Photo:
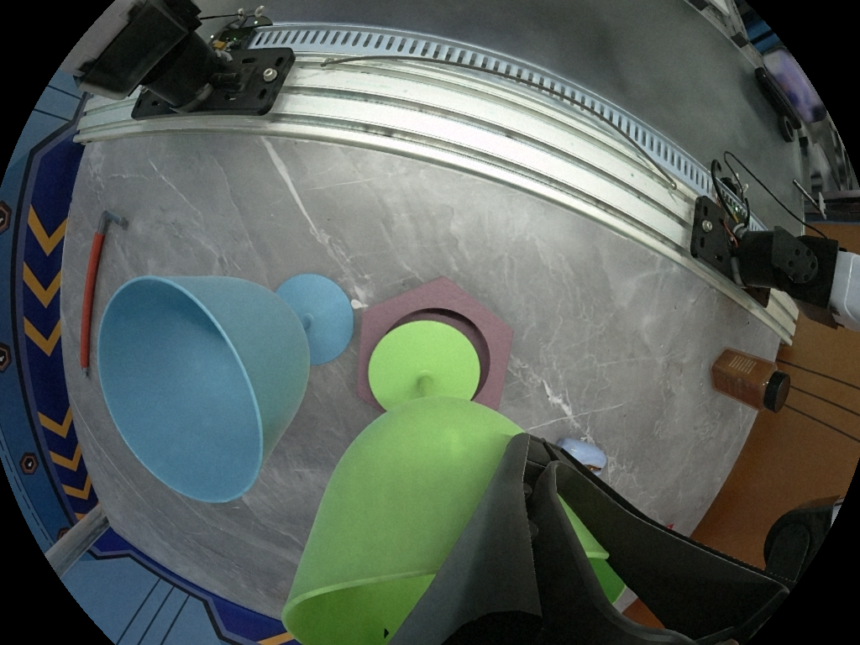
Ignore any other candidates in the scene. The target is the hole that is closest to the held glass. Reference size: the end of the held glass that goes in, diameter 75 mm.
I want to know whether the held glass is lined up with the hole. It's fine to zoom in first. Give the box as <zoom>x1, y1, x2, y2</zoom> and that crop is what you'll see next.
<zoom>200, 180, 610, 590</zoom>
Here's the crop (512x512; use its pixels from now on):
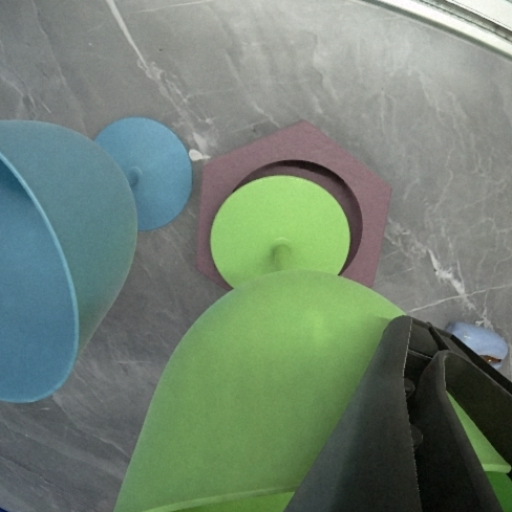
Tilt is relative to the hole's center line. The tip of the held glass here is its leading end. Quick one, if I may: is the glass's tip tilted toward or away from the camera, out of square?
Toward
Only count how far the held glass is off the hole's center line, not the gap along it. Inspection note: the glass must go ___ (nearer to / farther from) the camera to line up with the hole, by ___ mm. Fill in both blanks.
Nearer to, 4.1 mm
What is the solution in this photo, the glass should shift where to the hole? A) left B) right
B
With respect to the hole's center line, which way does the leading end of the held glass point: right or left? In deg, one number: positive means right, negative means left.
-1
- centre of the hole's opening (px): (292,230)
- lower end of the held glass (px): (280,243)
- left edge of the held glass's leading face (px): (211,252)
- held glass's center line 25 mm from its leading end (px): (283,263)
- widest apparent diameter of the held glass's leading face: 139 px
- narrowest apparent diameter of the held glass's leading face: 126 px
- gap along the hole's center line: 5.9 mm
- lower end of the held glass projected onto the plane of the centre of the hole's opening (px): (280,239)
